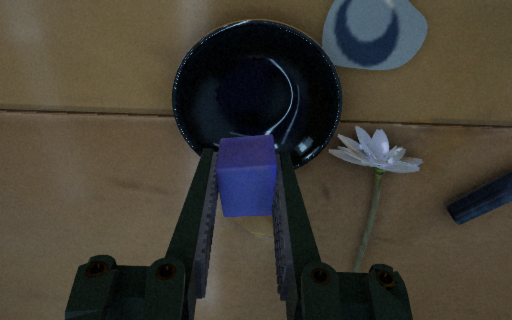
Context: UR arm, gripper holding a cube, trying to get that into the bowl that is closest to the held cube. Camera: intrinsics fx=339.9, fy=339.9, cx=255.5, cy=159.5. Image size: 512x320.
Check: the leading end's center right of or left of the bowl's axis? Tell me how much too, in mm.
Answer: left, 6.6 mm

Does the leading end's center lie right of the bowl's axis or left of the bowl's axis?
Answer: left

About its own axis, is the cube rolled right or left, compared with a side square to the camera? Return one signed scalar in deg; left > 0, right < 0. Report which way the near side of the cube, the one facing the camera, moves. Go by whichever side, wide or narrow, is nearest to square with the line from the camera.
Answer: 3.5

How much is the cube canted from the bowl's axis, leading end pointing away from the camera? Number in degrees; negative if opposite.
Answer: 0.1

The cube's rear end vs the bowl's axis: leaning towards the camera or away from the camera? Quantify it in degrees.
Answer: towards, 0.1 degrees

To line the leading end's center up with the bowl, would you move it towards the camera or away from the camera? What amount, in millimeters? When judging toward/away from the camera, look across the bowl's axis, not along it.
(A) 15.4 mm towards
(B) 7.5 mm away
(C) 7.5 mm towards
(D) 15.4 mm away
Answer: A

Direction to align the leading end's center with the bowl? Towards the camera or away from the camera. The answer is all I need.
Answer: towards
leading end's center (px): [248, 159]
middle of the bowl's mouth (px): [257, 109]
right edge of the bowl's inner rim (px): [338, 107]
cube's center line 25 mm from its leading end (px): [247, 187]
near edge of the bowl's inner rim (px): [255, 25]
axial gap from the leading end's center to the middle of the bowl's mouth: 29.4 mm
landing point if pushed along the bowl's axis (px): [247, 133]
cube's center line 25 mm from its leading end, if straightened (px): [248, 187]
